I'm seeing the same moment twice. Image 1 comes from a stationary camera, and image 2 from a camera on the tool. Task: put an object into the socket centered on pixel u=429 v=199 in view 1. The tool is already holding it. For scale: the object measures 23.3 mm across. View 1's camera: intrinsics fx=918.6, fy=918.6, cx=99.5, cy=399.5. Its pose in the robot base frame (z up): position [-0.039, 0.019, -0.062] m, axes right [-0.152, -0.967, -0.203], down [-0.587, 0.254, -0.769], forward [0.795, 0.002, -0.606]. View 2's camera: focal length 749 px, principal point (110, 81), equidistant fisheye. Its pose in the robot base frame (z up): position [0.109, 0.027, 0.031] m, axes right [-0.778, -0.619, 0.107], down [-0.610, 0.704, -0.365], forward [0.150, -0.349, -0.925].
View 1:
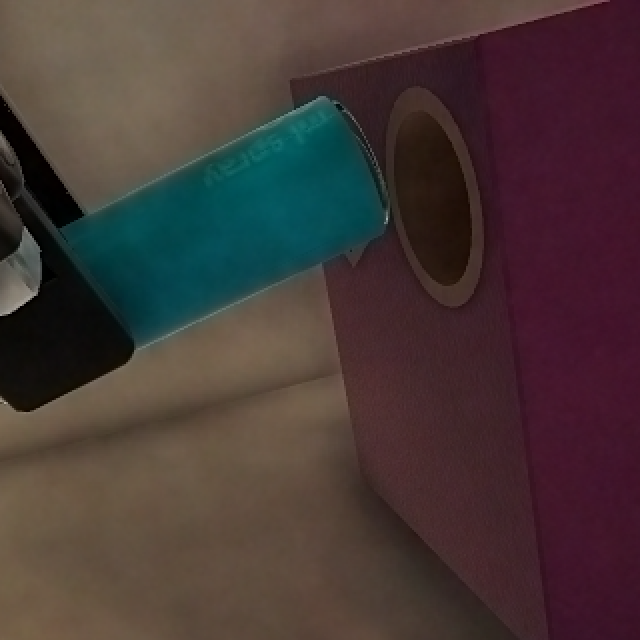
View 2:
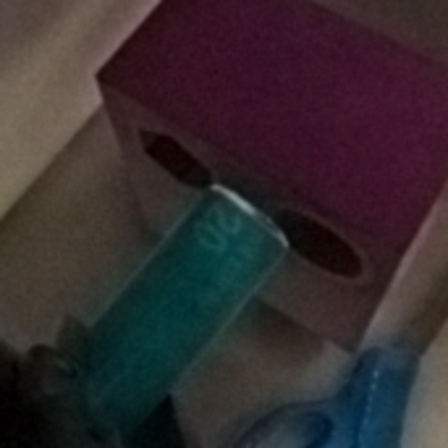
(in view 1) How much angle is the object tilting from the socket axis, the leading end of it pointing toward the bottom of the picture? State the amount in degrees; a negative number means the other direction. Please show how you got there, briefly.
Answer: Leading end at (363, 160)
30 mm back along its center line: (188, 246)
If it were straight, that would be at (177, 209)
The difference has a component of 38.1 px toward the bottom of the picture
At about 6.38 px/mm, that's 38.1 / 6.38 = 6.0 mm
Its rear end leans asin(6.0 / 30) = 12° that way, so its leading end points toward the top of the picture
So: -12
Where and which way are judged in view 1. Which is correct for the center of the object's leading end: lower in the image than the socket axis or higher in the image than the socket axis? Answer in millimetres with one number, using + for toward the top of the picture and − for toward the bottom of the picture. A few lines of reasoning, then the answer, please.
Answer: Leading end at (363, 160), socket at (429, 199)
Gap along the axis ≈ 3.3 mm
Pushed straight in, it lands at (383, 155)
Its miss has a component of 54.8 px toward the top of the picture
Scale that way ≈ 6.8 px/mm
Offset = 54.8 / 6.8 = 8.1 mm
So: 8.1
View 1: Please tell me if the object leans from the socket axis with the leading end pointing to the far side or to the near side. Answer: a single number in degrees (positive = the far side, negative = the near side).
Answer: -8
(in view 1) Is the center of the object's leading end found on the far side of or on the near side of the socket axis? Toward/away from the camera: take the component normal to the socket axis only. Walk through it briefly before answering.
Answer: View 1: leading end at (363, 160), socket at (429, 199)
View 2: leading end at (252, 211), socket at (315, 244)
Let g be the gap along the axis, d the offset away from view 1's camera, and s the offset downward in view 1
s ≈ -8.1 mm
In view 1 it looks 8.2 mm out along the axis: 0.93 g + 0.37 d + 0.01 s = 8.2
In view 2 it looks -16.0 mm across the axis (right is positive): -0.96 d + 0.28 s = -16.0
Solving: g = 3.2 mm, d = 14.3 mm
So: far side
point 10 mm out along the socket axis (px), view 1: (361, 217)
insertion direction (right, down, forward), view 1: [0.97, -0.25, 0.00]
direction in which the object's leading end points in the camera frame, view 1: [0.89, -0.42, -0.16]
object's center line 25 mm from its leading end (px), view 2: (181, 298)
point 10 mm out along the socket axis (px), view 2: (292, 279)
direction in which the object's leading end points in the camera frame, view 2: [0.64, -0.76, 0.12]
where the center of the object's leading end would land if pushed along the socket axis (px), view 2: (260, 200)
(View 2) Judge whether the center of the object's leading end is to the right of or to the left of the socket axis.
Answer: left
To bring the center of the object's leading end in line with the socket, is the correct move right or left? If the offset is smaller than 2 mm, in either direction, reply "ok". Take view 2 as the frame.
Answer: right
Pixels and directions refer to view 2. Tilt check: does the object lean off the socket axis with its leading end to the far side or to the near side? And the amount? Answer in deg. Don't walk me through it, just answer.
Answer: 13° to the near side
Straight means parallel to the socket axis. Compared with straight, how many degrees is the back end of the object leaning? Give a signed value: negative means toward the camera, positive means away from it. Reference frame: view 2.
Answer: +13°
